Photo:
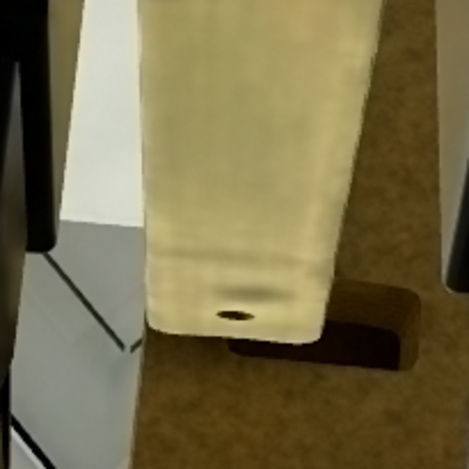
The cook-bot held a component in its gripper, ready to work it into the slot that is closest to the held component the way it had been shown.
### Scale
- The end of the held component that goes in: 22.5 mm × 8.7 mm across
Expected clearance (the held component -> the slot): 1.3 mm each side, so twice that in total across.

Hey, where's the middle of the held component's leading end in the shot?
(235, 309)
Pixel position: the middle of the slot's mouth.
(324, 320)
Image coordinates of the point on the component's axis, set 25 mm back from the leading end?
(239, 261)
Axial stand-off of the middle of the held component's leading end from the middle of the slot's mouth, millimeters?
Hard to tell from nearly end-on: probably 0 to 10 mm. A look from the side would settle it.
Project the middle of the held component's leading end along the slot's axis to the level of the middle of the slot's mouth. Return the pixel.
(235, 312)
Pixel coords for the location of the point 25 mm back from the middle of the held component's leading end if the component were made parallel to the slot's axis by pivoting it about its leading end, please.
(238, 277)
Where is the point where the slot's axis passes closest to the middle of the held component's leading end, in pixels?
(325, 317)
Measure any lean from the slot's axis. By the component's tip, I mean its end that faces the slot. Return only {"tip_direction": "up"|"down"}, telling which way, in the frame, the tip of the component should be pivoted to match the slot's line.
{"tip_direction": "up"}
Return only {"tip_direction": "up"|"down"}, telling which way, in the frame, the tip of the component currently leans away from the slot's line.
{"tip_direction": "down"}
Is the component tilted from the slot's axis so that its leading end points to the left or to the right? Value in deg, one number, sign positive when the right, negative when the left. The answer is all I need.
0
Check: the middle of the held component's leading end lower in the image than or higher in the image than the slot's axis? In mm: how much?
0.9 mm higher
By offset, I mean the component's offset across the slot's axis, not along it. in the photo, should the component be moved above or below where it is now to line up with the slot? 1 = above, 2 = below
2
